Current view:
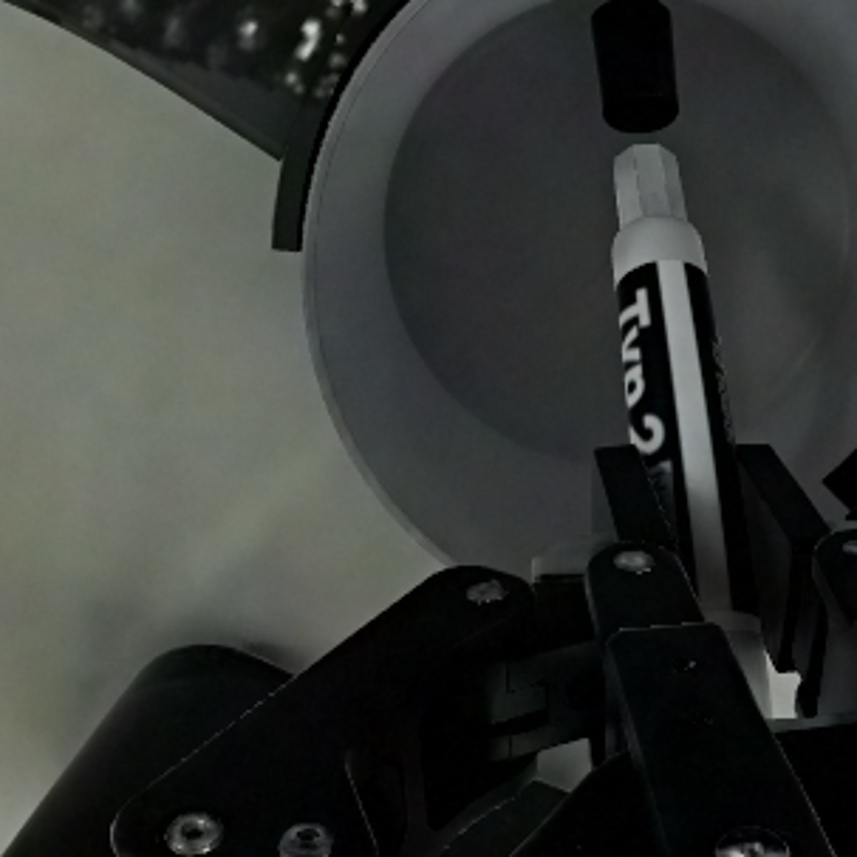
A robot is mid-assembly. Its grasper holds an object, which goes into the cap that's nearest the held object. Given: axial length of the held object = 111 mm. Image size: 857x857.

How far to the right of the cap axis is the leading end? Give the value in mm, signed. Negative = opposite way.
-0.5
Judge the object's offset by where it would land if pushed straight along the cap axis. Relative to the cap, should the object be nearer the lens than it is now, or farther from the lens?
Farther
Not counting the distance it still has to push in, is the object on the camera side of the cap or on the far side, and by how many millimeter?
On the camera side, 3.7 mm.
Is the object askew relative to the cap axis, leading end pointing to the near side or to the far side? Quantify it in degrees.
Far side, 13 deg
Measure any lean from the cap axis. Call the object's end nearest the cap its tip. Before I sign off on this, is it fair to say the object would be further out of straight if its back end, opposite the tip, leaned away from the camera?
No
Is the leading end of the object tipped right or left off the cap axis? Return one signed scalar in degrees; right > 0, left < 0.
-2
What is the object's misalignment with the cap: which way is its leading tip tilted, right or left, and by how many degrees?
Left, 2 degrees
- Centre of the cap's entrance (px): (641, 114)
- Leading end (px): (644, 165)
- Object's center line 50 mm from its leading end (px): (675, 381)
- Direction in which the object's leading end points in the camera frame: [-0.03, -0.88, 0.46]
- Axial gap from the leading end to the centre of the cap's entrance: 14.6 mm
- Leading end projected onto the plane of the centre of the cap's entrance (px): (638, 104)
